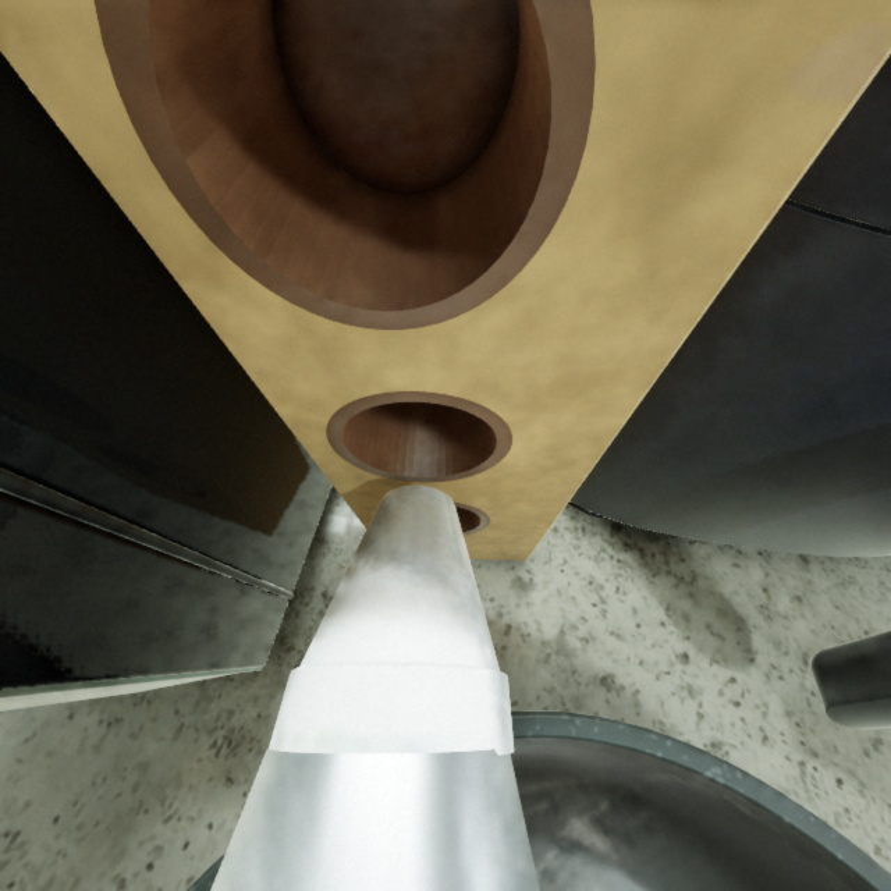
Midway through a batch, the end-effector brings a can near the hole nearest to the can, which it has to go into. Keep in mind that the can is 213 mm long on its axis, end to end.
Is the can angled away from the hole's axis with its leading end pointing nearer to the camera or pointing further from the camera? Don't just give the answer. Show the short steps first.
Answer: If it were straight, the can would be seen about 68° from end-on
It's seen about 60° from end-on
Its tail end leans 68 - 60 = 8° nearer to the camera, so its leading end points further from the camera
Final answer: further

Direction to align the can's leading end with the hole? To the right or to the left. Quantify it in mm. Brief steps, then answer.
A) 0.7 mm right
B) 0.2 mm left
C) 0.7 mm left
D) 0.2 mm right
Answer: Leading end at (418, 498), hole at (419, 445)
Gap along the axis ≈ 9.2 mm
Pushed straight in, it lands at (421, 465)
Its miss has a component of 2.6 px to the right
Scale that way ≈ 3.97 px/mm
Offset = 2.6 / 3.97 = 0.7 mm
Final answer: C

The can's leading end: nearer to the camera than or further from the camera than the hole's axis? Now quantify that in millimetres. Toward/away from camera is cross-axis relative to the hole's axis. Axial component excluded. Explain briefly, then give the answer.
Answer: Leading end at (418, 498), hole at (419, 445)
Gap along the axis ≈ 9.2 mm
Pushed straight in, it lands at (421, 465)
Its miss has a component of 20.0 px further from the camera
Scale that way ≈ 1.92 px/mm
Offset = 20.0 / 1.92 = 10.4 mm
Final answer: further, 10.4 mm

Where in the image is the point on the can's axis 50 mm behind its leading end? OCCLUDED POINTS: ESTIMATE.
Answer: (395, 771)

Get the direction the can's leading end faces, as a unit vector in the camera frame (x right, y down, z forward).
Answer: [0.03, -0.78, 0.62]

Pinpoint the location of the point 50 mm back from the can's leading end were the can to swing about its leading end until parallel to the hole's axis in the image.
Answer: (399, 763)
